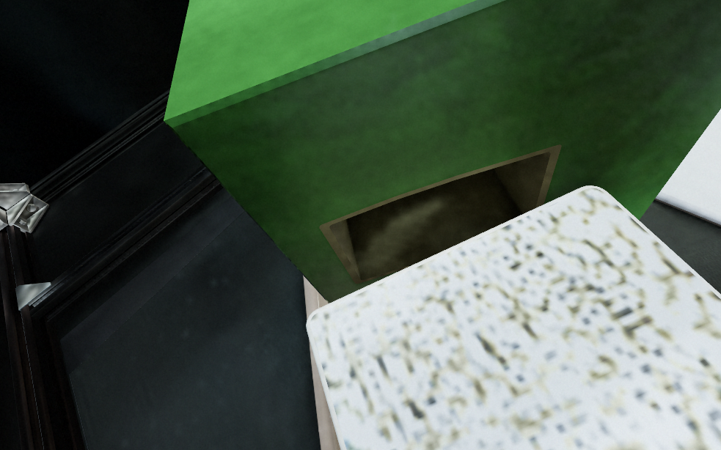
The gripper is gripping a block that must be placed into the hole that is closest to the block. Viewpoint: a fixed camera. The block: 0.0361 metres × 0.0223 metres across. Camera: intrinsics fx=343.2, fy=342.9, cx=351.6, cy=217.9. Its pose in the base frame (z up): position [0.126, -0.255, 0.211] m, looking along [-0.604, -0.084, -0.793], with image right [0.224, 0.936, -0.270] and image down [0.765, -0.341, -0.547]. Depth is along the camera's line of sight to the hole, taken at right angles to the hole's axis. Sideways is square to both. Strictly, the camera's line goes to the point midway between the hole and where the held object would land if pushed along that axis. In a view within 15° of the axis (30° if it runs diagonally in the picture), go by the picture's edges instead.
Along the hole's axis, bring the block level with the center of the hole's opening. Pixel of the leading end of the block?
(414, 198)

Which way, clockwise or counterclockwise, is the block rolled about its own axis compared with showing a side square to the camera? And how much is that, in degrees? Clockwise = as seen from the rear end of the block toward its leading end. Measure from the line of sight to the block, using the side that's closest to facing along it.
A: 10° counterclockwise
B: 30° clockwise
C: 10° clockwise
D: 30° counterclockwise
C

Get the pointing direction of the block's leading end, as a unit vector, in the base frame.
[-0.99, -0.12, 0.04]

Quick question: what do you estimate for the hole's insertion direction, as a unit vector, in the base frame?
[-1.00, 0.03, 0.00]

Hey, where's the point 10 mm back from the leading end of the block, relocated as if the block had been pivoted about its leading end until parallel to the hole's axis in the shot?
(480, 357)

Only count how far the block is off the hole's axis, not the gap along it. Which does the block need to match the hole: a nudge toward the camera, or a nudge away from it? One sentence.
It needs a nudge away from the camera.

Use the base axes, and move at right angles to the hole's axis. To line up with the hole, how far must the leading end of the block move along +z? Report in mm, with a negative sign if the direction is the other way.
-10.4

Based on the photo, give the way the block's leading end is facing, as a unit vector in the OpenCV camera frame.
[-0.34, -0.74, 0.58]

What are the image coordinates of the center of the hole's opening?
(440, 225)

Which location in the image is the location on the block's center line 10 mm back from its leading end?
(491, 353)

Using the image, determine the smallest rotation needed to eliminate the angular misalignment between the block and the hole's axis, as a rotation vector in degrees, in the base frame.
[0, -2, -8]

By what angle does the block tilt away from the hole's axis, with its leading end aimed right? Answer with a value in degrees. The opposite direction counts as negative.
-8

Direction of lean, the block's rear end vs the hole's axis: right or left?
right

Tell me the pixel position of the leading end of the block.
(449, 282)

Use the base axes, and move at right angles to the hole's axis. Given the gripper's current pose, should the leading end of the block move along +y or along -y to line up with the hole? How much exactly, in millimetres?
3.7 mm +y

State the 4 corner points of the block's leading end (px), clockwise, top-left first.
(300, 314), (595, 178), (550, 261), (349, 354)
